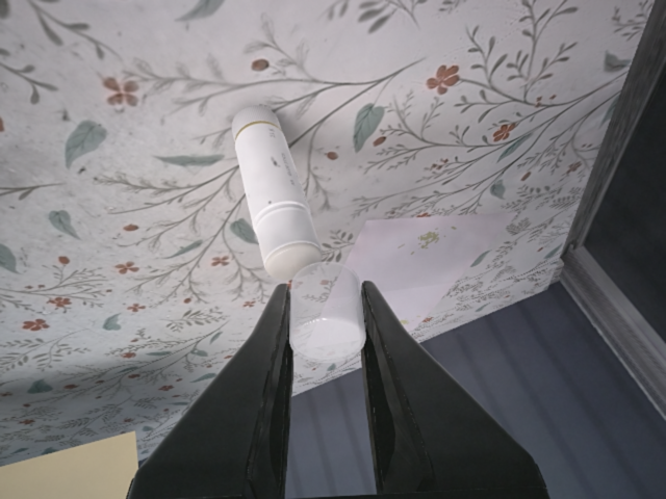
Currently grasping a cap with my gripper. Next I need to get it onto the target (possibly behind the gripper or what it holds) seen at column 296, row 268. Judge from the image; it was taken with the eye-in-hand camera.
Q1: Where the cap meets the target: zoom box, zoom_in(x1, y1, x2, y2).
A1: zoom_in(220, 170, 390, 340)
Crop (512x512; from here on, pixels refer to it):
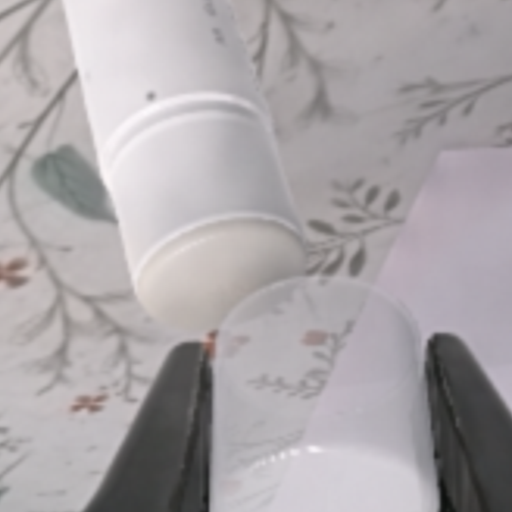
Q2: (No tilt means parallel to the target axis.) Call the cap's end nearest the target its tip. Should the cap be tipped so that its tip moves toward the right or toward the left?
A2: Its tip should move toward the left.
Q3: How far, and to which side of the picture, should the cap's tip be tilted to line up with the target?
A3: 12° to the left
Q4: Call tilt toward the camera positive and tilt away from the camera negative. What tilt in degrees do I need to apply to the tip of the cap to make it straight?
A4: +16°
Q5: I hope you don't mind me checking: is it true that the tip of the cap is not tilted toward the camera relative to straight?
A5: Yes
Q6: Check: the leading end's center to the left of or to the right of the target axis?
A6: Right
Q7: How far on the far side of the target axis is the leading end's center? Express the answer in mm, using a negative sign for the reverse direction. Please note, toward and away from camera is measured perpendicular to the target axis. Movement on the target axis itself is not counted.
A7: 1
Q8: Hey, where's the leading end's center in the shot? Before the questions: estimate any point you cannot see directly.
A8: [318, 350]
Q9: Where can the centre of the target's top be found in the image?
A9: [229, 294]
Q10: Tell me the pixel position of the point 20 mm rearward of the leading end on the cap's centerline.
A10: [323, 480]
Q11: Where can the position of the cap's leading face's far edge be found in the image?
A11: [330, 417]
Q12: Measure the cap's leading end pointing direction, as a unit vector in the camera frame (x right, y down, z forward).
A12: [-0.04, -0.65, 0.76]
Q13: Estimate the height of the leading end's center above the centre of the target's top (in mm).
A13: 11 mm
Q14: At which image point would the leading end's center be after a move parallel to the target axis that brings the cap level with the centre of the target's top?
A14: [294, 279]
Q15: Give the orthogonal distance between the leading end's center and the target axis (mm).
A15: 9 mm
